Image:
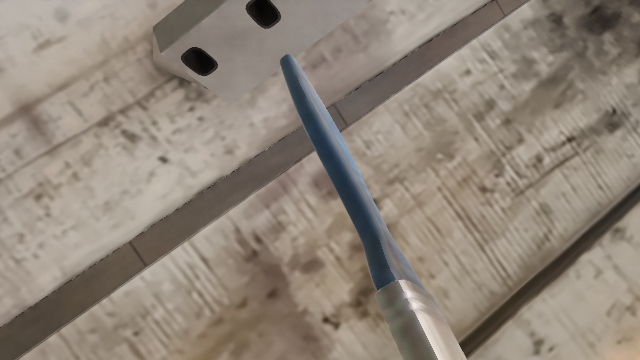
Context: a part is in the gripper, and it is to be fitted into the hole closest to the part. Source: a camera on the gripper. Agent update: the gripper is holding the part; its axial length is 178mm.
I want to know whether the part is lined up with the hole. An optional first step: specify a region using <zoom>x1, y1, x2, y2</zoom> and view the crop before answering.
<zoom>190, 0, 360, 170</zoom>
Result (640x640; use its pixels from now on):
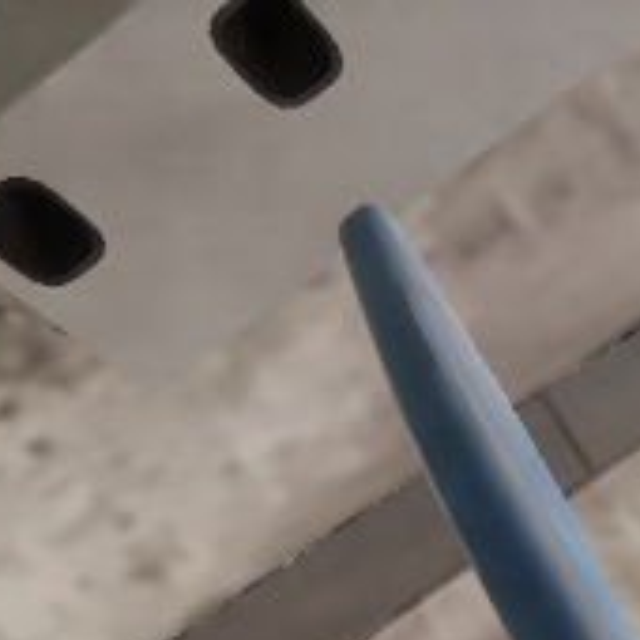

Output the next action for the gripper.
Swing the part's back end 3° farther from the camera, pivoting on its leading end. Move the part 2 mm closer to the camera. Then slide it straight in.

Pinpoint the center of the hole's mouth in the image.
(277, 47)

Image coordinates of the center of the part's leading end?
(360, 214)

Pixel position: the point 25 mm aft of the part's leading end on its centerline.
(443, 380)

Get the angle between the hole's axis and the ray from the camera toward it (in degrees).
40

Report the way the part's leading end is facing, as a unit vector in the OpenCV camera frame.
[-0.34, -0.75, 0.57]

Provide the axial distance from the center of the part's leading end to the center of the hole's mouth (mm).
25

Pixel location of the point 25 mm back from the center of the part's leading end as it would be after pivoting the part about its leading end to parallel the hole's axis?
(445, 391)

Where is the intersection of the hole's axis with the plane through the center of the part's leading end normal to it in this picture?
(353, 204)

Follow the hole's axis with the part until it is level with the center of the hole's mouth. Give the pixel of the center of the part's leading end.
(284, 57)
